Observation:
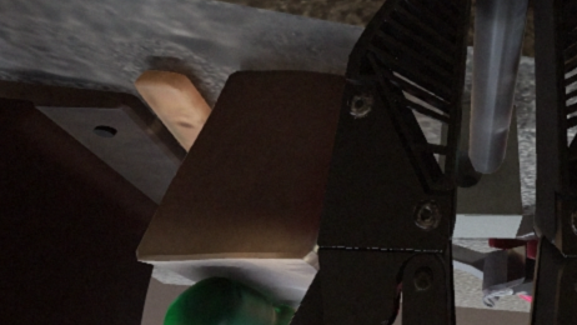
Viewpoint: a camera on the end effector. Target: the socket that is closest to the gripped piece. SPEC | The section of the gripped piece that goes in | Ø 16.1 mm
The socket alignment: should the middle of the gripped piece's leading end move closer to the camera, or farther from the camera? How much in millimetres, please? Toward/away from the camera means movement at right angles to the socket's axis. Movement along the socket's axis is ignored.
farther, 3.7 mm
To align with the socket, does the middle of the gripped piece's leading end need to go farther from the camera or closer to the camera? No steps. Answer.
farther
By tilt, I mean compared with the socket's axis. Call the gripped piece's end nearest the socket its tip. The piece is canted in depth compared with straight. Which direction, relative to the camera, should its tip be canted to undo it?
Away from the camera
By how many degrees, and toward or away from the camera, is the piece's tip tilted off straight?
7 degrees, toward the camera.
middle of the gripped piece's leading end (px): [486, 158]
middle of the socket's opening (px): [465, 168]
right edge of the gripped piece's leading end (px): [502, 159]
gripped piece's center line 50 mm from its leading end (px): [494, 83]
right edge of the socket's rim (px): [483, 169]
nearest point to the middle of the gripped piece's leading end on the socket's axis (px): [466, 148]
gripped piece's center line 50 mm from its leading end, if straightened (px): [493, 98]
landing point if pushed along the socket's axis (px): [484, 177]
